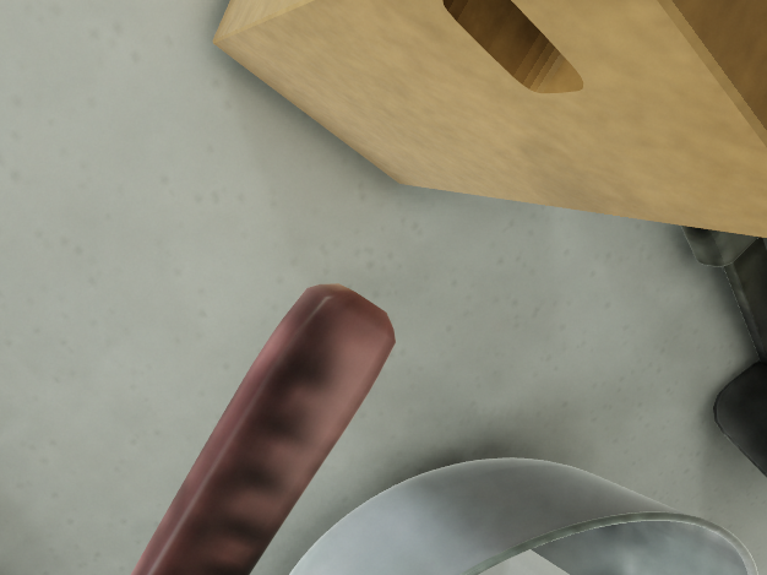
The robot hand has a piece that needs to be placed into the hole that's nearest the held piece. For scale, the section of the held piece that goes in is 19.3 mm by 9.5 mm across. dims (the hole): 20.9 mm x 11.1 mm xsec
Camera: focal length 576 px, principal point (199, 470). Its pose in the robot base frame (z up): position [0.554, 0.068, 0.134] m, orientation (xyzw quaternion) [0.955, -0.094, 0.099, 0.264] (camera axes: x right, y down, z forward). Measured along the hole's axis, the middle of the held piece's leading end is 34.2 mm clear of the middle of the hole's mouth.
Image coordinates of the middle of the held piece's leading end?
(361, 296)
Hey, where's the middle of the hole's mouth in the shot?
(513, 43)
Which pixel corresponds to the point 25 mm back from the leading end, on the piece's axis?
(279, 431)
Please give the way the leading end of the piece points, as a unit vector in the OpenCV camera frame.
[0.47, -0.82, -0.33]
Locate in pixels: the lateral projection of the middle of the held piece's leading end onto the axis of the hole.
(361, 294)
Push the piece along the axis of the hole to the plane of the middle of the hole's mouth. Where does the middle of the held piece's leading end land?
(502, 65)
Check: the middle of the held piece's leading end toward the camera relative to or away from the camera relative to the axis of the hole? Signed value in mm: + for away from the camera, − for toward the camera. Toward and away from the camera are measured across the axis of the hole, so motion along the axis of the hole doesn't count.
+6.2
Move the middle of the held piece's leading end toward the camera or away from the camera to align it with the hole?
toward
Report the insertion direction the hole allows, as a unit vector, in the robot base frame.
[0.59, 0.81, 0.00]
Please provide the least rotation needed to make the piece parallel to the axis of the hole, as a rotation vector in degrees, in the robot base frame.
[0, 0, 0]
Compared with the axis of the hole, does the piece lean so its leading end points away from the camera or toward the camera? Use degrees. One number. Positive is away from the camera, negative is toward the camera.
+0.5
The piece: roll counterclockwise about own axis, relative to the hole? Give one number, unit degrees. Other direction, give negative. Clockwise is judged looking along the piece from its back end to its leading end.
+1.4
